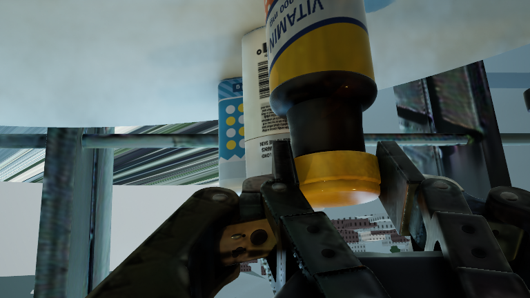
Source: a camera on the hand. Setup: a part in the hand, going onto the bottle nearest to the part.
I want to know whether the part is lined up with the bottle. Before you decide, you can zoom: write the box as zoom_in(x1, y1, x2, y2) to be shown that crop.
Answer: zoom_in(230, 100, 390, 260)
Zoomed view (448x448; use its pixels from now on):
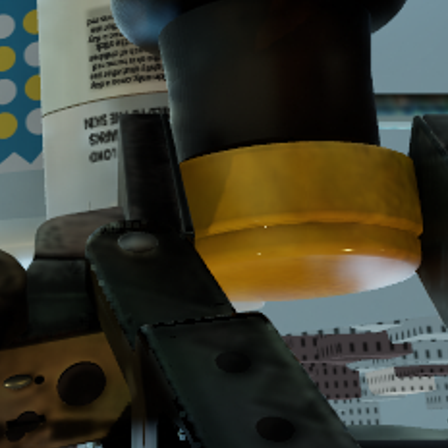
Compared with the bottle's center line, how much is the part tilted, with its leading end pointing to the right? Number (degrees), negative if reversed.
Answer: 0
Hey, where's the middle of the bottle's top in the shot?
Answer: (276, 164)
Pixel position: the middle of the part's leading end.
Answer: (279, 181)
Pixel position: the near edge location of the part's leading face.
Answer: (276, 143)
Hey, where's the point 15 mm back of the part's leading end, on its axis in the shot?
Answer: (288, 279)
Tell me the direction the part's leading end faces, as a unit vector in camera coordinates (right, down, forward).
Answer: [-0.04, -0.95, 0.30]
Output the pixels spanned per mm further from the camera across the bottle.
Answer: 1.5
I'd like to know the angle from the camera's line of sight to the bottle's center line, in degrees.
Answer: 76 degrees
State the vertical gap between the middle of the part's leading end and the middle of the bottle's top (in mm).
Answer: 3.1 mm
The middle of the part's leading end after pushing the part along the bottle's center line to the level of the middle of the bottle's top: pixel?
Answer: (277, 161)
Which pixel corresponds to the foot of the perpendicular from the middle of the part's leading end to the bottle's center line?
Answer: (278, 183)
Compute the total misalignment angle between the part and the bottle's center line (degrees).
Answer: 2 degrees
